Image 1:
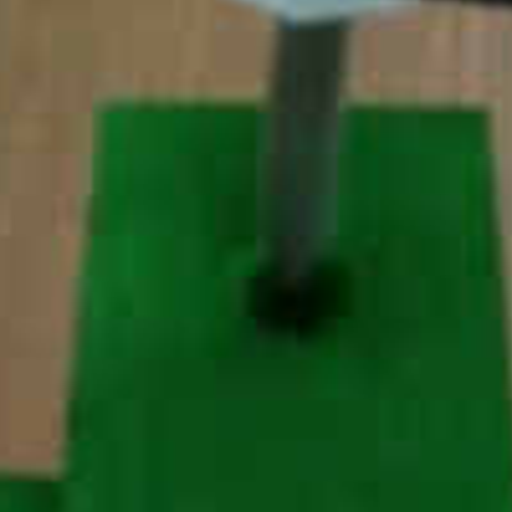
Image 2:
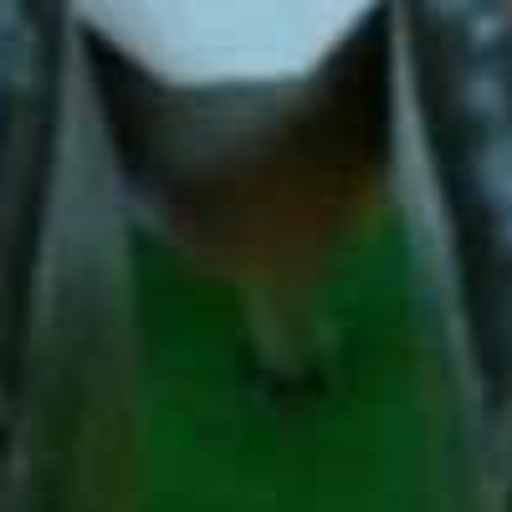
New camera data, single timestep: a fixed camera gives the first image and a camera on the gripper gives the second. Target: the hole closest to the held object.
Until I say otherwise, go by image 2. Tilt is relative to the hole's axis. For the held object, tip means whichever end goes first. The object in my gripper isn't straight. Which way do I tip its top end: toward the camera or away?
Away from the camera.
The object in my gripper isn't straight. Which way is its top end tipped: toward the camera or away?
Toward the camera.
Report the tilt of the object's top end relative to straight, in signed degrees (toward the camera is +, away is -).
+4°
